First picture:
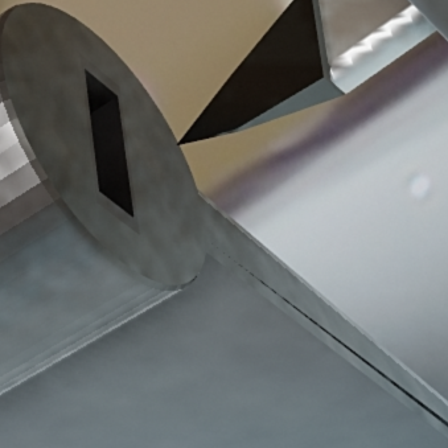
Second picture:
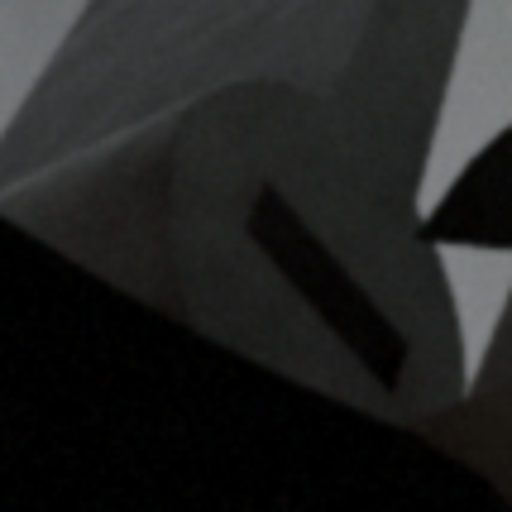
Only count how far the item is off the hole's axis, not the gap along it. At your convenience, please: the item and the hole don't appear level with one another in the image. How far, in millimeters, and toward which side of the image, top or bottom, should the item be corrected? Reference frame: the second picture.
Toward the bottom, 0.7 mm

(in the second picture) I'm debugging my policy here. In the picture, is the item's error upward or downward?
Upward

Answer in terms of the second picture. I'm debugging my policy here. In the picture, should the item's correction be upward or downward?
Downward

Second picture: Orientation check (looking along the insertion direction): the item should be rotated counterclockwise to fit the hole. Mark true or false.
True

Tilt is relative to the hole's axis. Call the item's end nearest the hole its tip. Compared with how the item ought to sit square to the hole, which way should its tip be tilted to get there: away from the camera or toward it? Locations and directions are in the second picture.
Toward it

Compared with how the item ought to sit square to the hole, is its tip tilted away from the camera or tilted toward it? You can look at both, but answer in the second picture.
Away from the camera

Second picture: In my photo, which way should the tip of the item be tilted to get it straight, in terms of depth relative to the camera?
Toward the camera

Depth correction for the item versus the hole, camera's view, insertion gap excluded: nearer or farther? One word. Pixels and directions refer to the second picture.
nearer

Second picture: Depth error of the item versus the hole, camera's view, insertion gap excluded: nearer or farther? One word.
farther

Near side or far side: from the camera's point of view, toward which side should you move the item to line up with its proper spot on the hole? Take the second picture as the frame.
Near side

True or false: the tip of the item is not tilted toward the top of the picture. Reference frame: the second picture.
False
